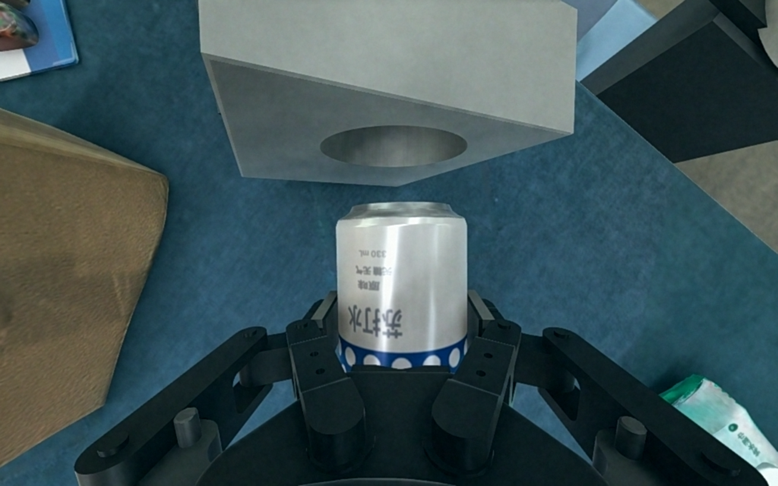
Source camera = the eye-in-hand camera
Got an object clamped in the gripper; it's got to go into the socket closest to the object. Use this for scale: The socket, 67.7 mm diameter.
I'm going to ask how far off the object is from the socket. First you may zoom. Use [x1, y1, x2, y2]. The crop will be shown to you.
[150, 50, 520, 420]
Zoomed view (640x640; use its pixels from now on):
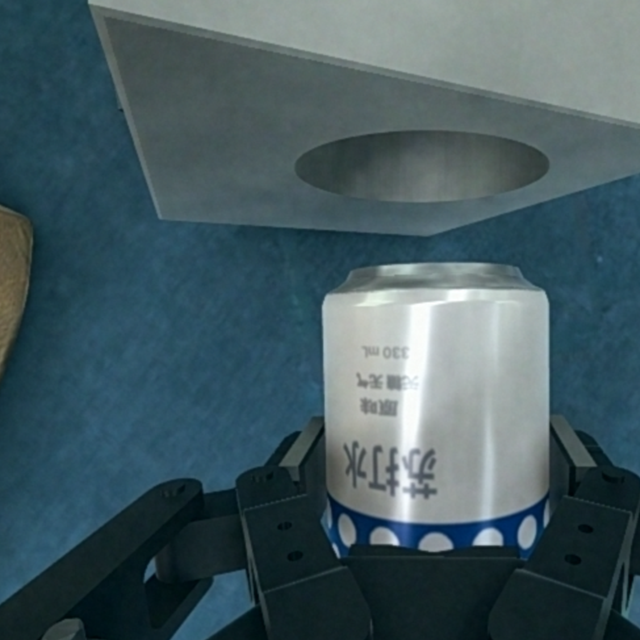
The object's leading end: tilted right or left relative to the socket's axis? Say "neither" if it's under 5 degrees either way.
neither
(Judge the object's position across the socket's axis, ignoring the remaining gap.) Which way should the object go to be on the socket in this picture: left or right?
left
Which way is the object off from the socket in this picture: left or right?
right
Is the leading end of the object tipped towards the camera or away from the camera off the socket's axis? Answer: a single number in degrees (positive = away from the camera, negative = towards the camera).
1
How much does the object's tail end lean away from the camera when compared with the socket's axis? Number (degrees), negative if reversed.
-1
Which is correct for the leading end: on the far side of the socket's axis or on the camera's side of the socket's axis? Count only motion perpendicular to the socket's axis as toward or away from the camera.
Far side
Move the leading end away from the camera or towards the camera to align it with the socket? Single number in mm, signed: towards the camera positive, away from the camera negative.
8.3
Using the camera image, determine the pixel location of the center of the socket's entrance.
[421, 175]
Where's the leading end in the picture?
[433, 270]
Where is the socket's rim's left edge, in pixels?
[298, 177]
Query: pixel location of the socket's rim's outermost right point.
[546, 173]
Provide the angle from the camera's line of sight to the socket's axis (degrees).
75
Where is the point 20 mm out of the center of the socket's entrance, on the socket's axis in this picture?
[421, 249]
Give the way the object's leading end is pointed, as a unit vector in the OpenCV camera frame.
[-0.01, -1.00, -0.05]
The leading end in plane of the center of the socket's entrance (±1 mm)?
No
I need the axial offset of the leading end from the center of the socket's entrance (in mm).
25.3
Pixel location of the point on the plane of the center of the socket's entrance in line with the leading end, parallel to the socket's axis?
[433, 182]
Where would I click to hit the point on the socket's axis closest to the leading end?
[421, 268]
